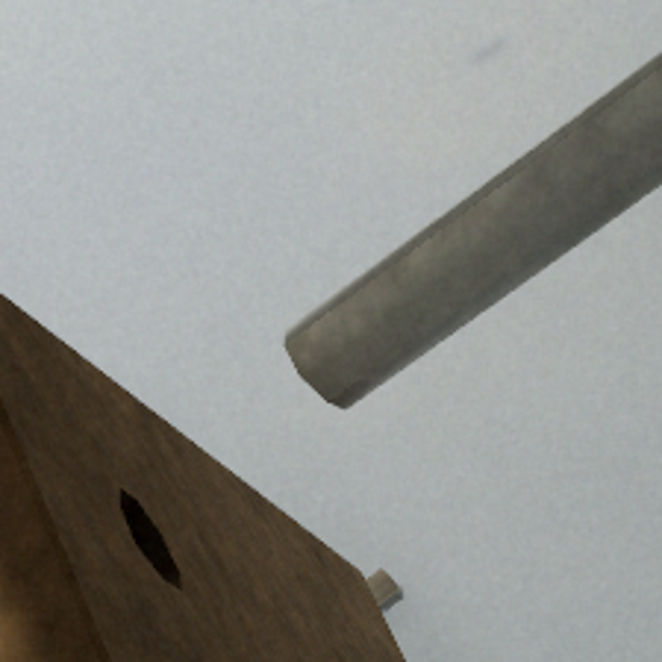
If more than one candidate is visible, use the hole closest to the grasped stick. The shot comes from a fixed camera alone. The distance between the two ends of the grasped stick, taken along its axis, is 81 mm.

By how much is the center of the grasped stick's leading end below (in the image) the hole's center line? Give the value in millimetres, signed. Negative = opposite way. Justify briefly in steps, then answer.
Leading end at (314, 370), hole at (149, 539)
Gap along the axis ≈ 17.5 mm
Pushed straight in, it lands at (112, 485)
Its miss has a component of 65.1 px up in the image
Scale that way ≈ 13.53 px/mm
Offset = 65.1 / 13.53 = 4.8 mm
=> -4.8

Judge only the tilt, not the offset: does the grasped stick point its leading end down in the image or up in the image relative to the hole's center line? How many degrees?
Down, 6 deg

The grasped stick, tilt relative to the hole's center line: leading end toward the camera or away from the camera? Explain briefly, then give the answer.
If it were straight, the grasped stick would be seen about 81° from end-on
It's seen about 73° from end-on
Its rear end leans 81 - 73 = 8° toward the camera, so its leading end points away from the camera
=> Away

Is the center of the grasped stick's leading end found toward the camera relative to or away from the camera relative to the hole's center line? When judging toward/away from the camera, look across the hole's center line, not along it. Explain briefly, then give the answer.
Leading end at (314, 370), hole at (149, 539)
Gap along the axis ≈ 17.5 mm
Pushed straight in, it lands at (112, 485)
Its miss has a component of 4.5 px toward the camera
Scale that way ≈ 3.22 px/mm
Offset = 4.5 / 3.22 = 1.4 mm
=> Toward

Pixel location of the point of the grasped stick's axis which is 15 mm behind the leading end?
(480, 248)

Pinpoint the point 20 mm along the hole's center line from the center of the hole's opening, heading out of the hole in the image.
(383, 409)

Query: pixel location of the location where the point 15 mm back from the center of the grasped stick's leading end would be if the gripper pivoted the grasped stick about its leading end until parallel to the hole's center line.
(498, 265)

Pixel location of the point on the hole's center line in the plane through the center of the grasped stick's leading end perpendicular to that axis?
(352, 426)
